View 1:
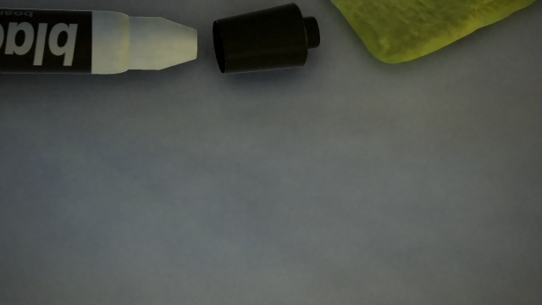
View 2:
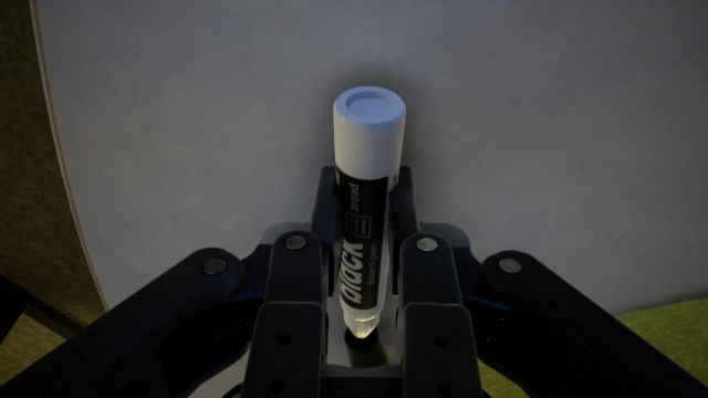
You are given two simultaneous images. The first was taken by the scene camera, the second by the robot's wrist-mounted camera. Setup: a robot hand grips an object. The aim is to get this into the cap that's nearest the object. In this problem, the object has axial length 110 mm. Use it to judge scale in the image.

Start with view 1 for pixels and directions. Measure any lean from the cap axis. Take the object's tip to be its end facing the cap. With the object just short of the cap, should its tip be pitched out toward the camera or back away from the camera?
Back away from the camera
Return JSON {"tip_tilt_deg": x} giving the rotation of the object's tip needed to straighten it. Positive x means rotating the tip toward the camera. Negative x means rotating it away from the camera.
{"tip_tilt_deg": -5}
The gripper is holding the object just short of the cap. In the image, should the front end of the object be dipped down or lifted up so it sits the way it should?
up
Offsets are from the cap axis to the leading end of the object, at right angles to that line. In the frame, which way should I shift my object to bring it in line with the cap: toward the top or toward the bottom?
bottom
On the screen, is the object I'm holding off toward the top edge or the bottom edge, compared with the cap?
top
